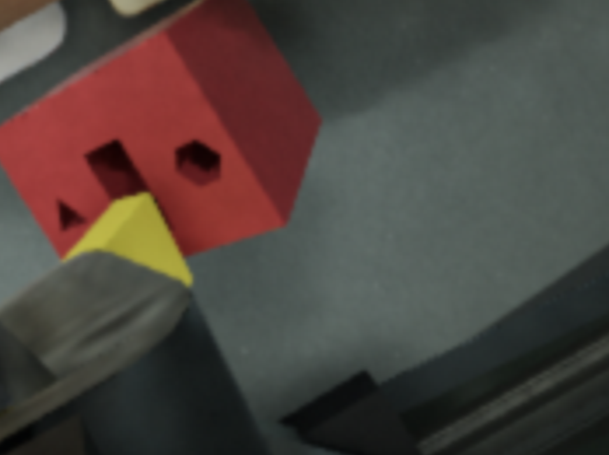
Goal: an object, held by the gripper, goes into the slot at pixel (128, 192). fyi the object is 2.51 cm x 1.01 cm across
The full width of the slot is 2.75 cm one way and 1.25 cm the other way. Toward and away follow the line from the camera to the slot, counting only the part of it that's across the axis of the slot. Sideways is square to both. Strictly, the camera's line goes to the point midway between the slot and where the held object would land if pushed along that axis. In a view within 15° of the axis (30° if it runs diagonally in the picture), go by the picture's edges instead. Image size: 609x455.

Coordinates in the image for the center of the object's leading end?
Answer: (155, 237)
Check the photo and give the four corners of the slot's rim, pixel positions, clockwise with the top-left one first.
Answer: (82, 155), (117, 138), (176, 231), (138, 244)
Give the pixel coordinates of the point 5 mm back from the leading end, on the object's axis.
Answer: (147, 249)
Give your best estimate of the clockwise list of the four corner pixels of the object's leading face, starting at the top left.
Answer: (118, 197), (149, 189), (193, 278), (161, 283)
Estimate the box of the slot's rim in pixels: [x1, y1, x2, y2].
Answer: [82, 138, 176, 244]
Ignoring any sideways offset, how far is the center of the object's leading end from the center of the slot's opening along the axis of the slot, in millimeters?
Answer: 4 mm
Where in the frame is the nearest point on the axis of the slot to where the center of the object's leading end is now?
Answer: (122, 199)
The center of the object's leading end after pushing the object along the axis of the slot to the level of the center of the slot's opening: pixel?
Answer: (160, 229)
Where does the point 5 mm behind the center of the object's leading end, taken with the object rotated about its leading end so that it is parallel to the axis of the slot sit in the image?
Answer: (147, 249)
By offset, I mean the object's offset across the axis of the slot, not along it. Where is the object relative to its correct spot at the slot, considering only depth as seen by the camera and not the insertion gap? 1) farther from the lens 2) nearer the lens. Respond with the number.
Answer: 1
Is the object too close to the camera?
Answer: No.
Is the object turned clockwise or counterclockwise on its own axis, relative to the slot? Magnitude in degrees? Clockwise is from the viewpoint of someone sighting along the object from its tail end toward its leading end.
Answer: clockwise, 7 degrees
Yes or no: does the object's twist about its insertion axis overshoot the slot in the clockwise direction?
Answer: Yes
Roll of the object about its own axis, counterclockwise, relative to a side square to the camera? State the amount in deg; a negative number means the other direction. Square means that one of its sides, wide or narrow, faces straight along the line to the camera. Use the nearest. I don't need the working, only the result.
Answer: -34
